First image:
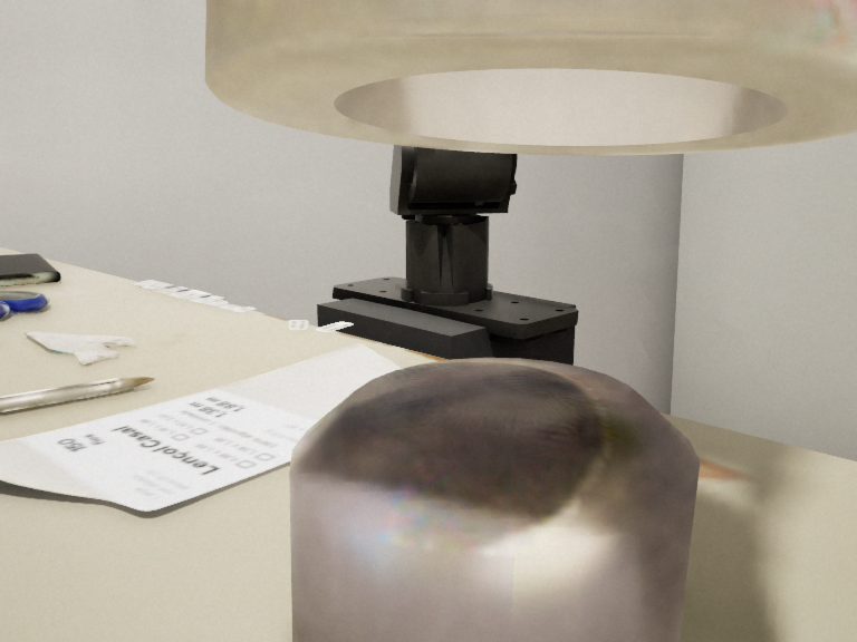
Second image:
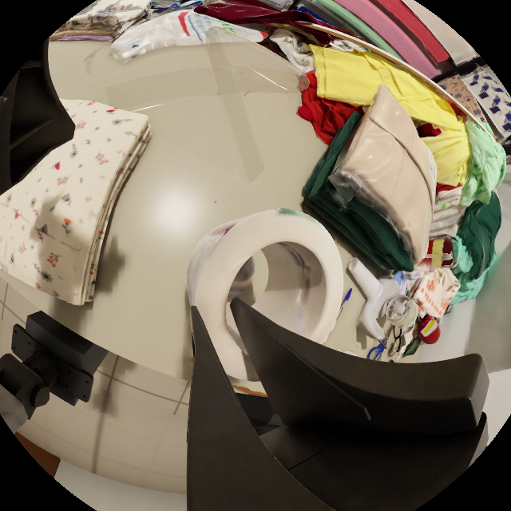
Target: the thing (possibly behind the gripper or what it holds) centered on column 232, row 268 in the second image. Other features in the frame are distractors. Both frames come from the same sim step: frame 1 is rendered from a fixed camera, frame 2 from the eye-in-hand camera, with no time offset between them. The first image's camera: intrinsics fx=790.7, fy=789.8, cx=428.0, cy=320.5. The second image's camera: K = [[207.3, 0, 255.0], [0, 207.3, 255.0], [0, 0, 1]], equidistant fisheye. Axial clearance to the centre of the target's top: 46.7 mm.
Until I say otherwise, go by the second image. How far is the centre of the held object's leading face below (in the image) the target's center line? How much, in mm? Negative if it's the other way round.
8.9

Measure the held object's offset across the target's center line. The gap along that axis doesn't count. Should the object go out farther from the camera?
Yes

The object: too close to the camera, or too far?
Too close

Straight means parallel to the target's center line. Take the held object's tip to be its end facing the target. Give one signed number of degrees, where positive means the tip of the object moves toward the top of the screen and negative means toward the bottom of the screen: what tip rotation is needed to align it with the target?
-7

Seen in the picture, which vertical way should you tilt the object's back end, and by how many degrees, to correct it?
Up, 7°

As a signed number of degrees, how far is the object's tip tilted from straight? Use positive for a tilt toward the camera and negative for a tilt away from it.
+2°
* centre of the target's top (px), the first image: (500, 384)
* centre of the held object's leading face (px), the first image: (555, 118)
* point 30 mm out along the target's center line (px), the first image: (504, 217)
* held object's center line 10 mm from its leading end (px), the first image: (558, 58)
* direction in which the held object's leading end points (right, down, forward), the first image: [-0.03, 0.99, 0.10]
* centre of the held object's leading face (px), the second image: (237, 276)
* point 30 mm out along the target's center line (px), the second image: (239, 269)
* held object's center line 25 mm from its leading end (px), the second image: (245, 281)
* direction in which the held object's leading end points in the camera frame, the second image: [-0.38, -0.09, 0.92]
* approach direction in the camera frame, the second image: [-0.37, 0.03, 0.93]
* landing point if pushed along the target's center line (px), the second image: (227, 274)
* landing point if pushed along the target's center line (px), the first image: (545, 376)

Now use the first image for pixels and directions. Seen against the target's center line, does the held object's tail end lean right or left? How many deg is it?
1 degree right
